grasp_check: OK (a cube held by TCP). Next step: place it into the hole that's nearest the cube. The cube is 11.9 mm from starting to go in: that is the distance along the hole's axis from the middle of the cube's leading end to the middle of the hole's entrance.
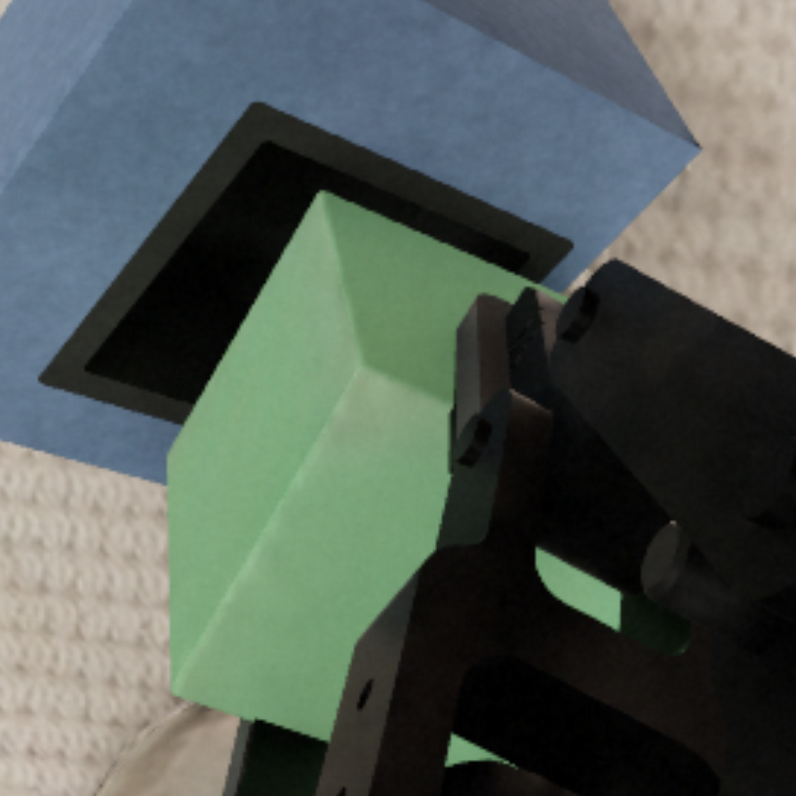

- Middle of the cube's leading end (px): [386, 384]
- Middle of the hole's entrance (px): [309, 312]
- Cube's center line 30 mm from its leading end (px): [417, 507]
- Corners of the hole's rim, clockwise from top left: [263, 137], [533, 255], [346, 452], [81, 370]
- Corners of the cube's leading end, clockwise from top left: [318, 183], [607, 313], [445, 560], [165, 455]
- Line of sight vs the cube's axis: 33°
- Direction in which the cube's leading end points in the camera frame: [-0.12, -0.36, 0.93]
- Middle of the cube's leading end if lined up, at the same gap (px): [322, 369]
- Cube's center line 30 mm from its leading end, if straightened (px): [432, 551]
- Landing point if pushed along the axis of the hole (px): [370, 327]
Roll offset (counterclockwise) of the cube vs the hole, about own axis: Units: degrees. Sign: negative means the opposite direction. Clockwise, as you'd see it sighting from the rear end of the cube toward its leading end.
5
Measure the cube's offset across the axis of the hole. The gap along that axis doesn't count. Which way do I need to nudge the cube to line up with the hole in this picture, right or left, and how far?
Left, 9 mm
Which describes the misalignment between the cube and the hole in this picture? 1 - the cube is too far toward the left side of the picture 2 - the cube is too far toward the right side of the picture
2
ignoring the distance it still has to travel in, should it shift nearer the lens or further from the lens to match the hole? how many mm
nearer the lens, 7 mm
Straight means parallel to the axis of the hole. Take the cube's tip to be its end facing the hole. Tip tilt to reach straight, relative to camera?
17° toward the camera.
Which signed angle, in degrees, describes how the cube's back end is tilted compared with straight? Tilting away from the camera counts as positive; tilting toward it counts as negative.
-17°
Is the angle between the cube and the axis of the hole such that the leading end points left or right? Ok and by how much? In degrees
Right, 1°
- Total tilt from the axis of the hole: 17°
